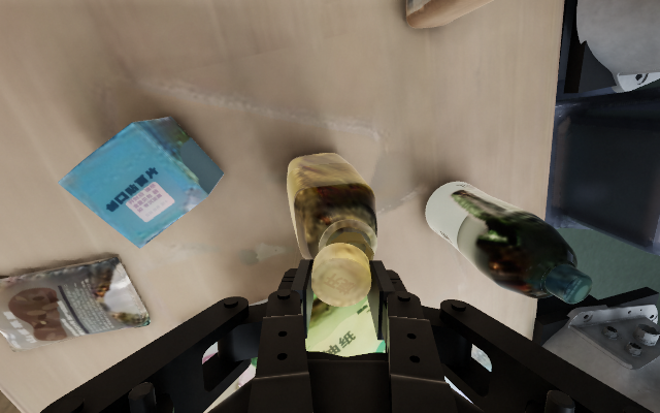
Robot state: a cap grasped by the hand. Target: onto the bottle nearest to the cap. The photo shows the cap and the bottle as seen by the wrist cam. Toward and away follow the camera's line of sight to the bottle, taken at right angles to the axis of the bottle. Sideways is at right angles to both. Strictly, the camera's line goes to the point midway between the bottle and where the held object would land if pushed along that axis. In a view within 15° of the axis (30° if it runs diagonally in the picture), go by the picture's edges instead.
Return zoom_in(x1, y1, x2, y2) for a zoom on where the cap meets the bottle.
zoom_in(290, 180, 410, 300)
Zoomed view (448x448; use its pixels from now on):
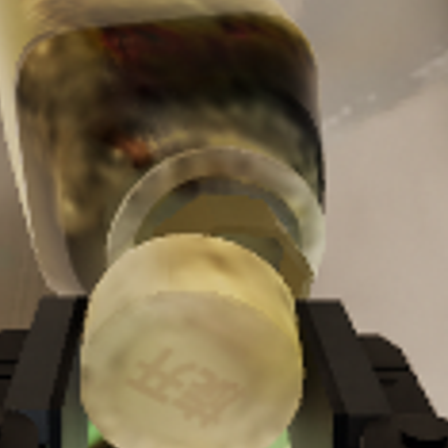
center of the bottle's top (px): [234, 296]
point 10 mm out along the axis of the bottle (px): [251, 333]
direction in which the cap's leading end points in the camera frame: [-0.01, -0.36, 0.93]
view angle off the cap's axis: 33°
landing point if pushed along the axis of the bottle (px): [182, 302]
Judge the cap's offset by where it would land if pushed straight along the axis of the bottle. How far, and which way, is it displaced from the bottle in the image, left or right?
7.4 mm left
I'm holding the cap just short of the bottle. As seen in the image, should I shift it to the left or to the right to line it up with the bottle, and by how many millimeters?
To the right, 7.4 mm
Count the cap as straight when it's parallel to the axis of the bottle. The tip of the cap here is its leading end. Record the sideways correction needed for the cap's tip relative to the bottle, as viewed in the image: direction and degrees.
Left, 9°
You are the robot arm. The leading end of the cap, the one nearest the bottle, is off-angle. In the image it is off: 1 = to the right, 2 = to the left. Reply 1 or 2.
1
